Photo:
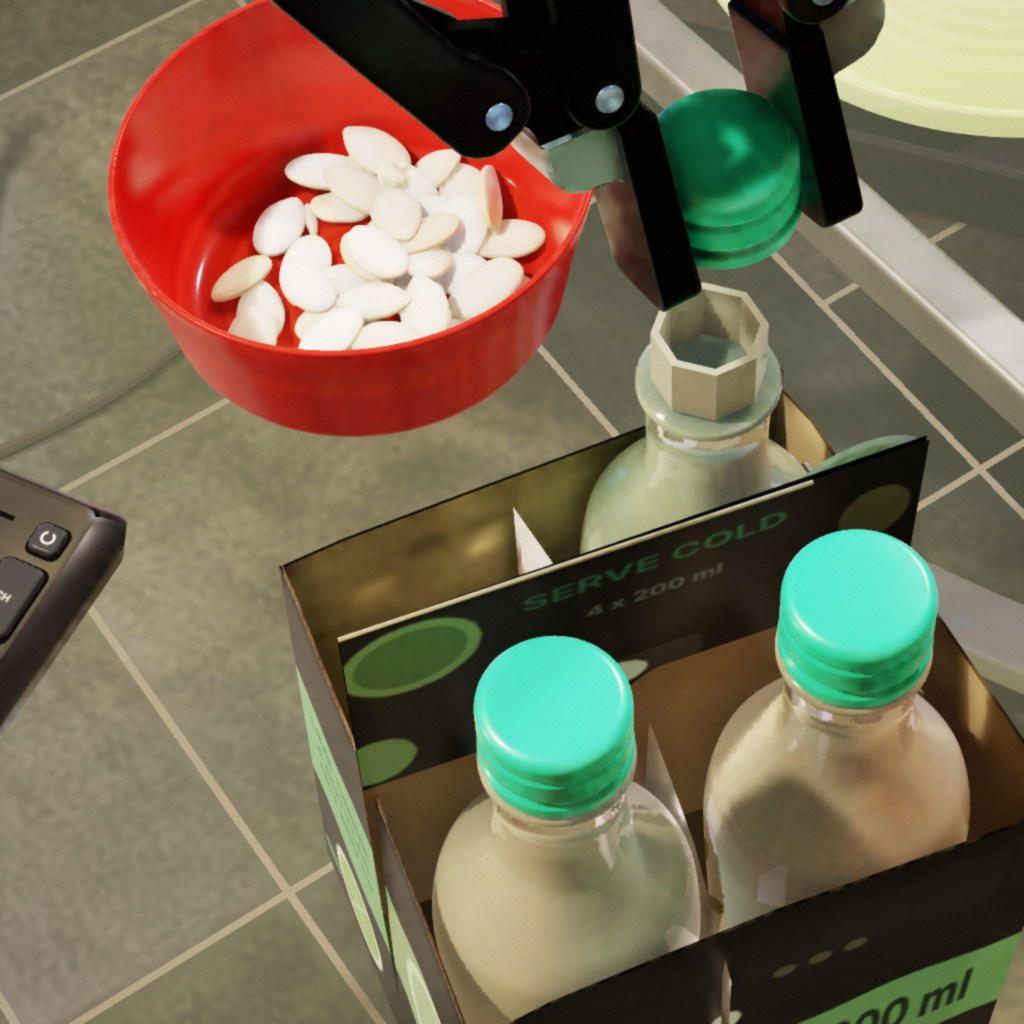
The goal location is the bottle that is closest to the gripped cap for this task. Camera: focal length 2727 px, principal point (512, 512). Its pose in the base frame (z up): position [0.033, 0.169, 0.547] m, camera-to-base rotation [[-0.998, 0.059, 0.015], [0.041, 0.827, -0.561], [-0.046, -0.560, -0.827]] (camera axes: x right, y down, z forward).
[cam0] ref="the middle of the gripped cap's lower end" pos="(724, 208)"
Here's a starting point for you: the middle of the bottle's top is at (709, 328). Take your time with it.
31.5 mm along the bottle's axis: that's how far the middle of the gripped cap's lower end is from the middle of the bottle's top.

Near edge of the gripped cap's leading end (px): (722, 271)
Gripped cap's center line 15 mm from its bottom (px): (719, 151)
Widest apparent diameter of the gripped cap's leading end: 156 px
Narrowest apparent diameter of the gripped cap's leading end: 123 px
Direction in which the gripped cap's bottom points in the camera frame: [0.11, 0.51, 0.85]
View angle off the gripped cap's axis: 37 degrees
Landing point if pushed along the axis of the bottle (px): (720, 324)
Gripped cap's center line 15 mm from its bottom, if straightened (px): (725, 147)

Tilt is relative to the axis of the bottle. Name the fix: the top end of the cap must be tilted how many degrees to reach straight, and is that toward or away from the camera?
3 degrees away from the camera

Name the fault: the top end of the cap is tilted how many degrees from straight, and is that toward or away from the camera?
3 degrees toward the camera

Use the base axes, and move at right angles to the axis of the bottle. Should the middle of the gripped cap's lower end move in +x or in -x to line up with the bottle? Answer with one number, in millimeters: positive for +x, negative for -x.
2

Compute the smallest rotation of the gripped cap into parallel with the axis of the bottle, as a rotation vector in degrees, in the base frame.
[3, -4, 0]

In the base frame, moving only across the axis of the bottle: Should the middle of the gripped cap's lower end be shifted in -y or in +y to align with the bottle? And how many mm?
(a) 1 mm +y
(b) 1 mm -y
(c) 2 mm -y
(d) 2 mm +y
a

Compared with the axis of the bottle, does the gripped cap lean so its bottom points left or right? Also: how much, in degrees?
Right, 4 degrees

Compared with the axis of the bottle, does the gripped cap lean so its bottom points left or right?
Right

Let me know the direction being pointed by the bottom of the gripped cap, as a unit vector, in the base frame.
[-0.07, -0.05, -1.00]

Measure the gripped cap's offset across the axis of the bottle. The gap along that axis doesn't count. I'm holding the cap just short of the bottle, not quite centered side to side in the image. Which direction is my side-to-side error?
Rightward.

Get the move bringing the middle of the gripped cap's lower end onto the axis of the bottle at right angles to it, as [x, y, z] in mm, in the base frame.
[2.0, 0.7, 0.0]

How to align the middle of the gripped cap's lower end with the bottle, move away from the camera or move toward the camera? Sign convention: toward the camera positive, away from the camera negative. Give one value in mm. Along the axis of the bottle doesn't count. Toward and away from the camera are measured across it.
1
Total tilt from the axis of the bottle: 5 degrees
